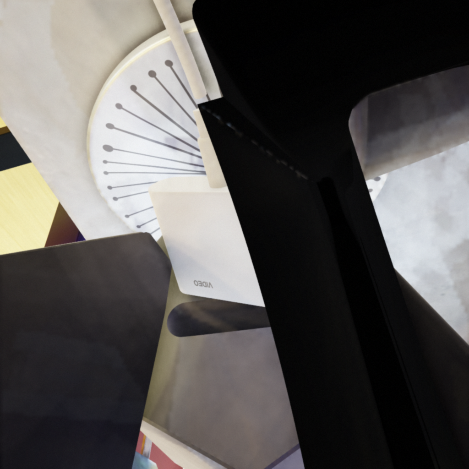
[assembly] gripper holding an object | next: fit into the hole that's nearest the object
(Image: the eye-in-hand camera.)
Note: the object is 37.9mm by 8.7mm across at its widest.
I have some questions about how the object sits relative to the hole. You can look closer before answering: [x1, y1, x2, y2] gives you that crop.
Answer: [100, 120, 390, 410]
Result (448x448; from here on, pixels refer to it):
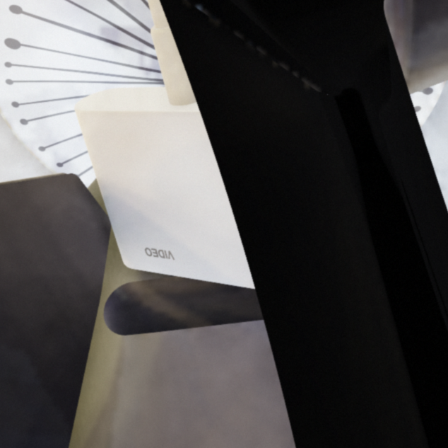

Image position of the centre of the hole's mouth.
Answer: (226, 296)

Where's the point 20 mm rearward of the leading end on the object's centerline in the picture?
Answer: (199, 140)

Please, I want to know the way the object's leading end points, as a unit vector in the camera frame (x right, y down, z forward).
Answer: [0.22, 0.88, 0.41]

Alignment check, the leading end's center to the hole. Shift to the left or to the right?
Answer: Left

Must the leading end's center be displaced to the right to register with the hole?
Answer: No

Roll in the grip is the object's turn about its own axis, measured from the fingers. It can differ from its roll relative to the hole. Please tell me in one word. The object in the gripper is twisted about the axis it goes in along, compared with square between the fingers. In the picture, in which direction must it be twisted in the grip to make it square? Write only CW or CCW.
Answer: CCW

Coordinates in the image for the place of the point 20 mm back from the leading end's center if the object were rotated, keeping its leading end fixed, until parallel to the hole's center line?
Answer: (200, 175)

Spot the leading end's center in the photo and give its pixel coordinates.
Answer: (230, 266)

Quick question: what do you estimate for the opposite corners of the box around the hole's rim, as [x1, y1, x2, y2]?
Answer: [103, 257, 355, 334]

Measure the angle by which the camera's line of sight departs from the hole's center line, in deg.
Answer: 33

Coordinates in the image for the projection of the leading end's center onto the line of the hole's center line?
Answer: (217, 271)

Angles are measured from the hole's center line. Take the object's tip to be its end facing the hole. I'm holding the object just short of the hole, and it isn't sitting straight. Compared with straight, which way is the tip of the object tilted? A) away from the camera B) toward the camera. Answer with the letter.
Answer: B

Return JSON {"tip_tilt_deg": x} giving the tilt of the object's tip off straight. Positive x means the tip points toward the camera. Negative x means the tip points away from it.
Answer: {"tip_tilt_deg": 22}

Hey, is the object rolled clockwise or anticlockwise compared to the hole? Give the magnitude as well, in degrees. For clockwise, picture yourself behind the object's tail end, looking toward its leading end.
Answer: 27 degrees clockwise

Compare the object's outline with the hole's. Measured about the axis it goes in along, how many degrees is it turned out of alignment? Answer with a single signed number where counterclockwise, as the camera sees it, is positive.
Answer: -27 degrees

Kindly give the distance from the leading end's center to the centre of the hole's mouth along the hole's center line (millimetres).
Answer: 6.7
